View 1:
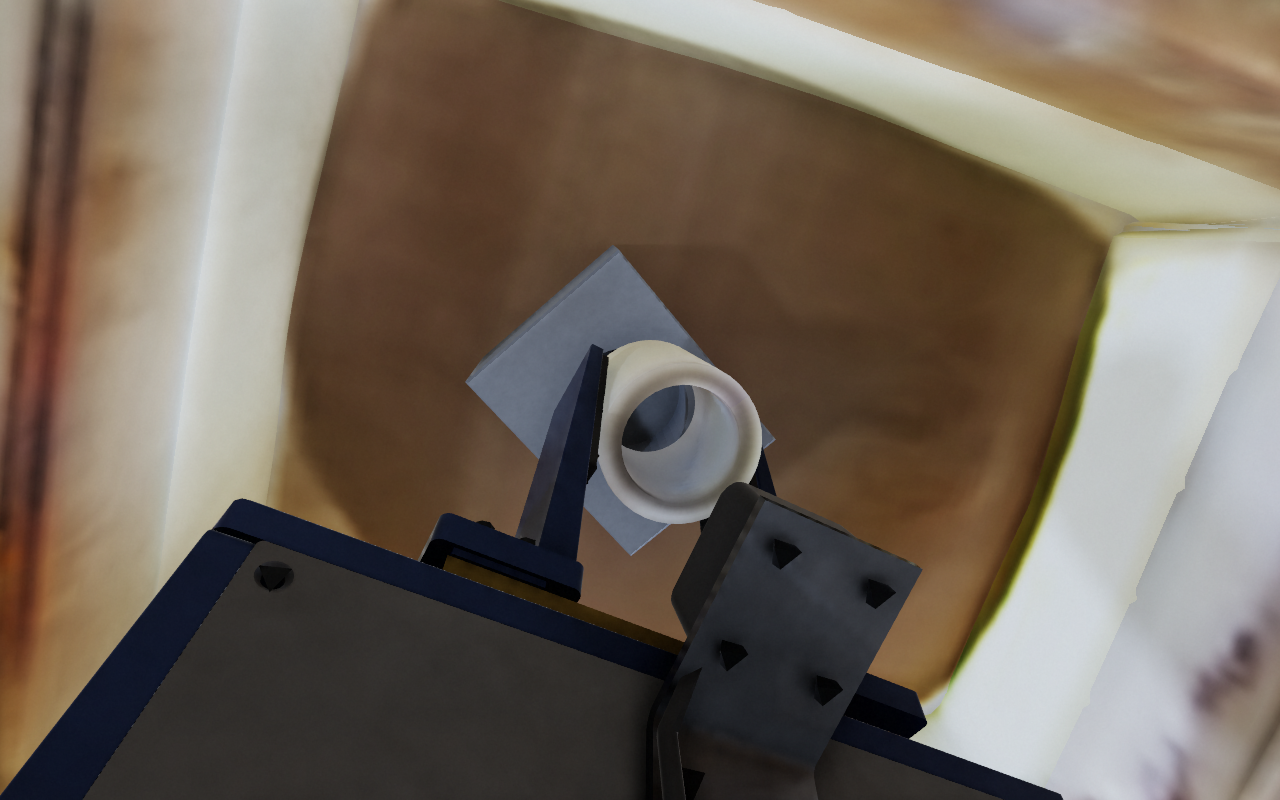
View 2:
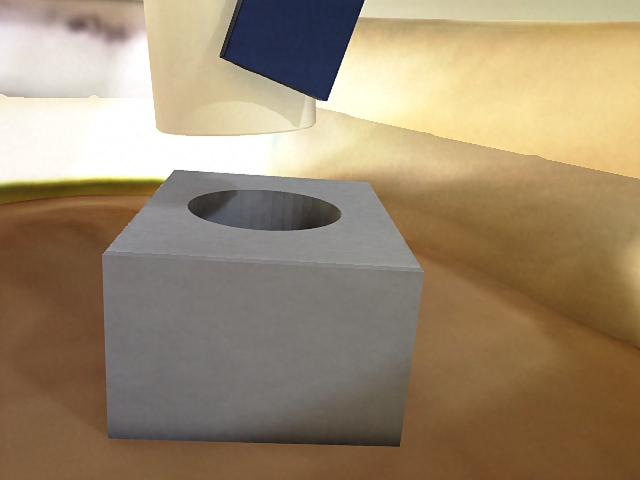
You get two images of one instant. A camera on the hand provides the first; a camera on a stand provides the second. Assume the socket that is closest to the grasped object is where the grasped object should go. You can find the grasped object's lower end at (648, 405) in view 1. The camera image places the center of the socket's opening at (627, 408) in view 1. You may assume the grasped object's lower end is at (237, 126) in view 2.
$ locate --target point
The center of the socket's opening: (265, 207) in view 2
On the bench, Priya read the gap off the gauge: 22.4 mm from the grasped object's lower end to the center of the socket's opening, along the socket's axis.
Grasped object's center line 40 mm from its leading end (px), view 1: (676, 437)
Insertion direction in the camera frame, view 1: [-0.08, -0.25, 0.96]
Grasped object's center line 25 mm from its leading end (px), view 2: (231, 28)
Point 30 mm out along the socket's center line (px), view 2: (271, 99)
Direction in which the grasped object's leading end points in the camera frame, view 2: [0.02, 0.96, 0.29]
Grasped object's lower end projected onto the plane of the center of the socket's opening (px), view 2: (234, 207)
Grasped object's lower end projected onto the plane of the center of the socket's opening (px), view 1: (642, 389)
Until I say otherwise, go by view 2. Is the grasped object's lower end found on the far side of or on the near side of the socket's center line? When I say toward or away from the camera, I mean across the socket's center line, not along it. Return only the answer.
Near side
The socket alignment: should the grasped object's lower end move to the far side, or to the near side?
Far side
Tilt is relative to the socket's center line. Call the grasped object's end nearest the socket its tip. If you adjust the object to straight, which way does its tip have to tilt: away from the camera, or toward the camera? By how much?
Away from the camera, 2 degrees
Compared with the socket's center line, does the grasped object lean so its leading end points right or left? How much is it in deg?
Right, 6°
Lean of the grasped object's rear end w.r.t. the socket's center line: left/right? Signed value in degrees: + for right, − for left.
-6
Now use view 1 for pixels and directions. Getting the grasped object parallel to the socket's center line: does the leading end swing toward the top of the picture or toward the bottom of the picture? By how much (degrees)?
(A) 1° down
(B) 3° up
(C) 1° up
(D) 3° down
B
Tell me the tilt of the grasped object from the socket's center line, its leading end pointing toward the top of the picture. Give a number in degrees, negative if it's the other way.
-3
